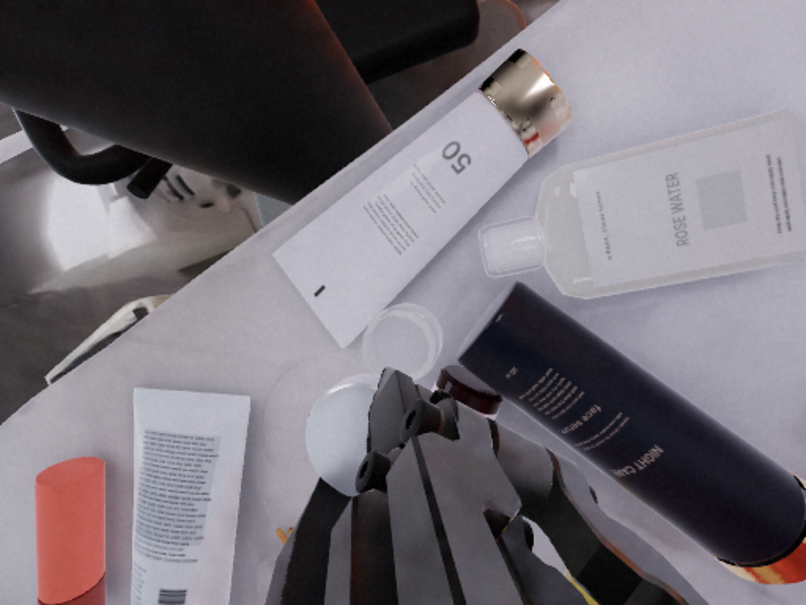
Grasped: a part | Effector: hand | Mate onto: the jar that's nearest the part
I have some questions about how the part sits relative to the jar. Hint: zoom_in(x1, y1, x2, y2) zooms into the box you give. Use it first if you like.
zoom_in(270, 290, 530, 550)
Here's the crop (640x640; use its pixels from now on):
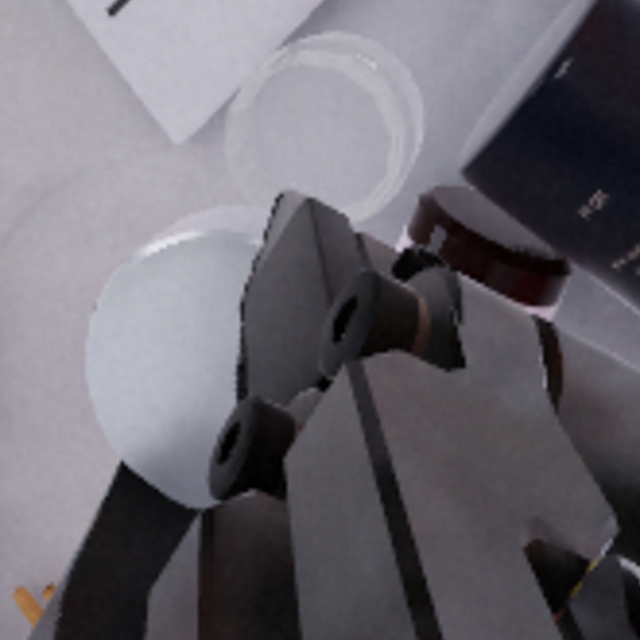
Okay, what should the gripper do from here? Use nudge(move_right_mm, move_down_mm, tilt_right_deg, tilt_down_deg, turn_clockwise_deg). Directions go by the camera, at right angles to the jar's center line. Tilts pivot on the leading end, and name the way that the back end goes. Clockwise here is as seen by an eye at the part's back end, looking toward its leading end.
nudge(0.0, -18.0, -2, 3, 0)
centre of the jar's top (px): (309, 145)
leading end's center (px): (246, 335)
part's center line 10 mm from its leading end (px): (224, 367)
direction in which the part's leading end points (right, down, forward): [0.18, -0.04, 0.98]
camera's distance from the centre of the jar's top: 15.1 cm
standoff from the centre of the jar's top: 36.5 mm
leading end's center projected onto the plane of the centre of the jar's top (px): (309, 245)
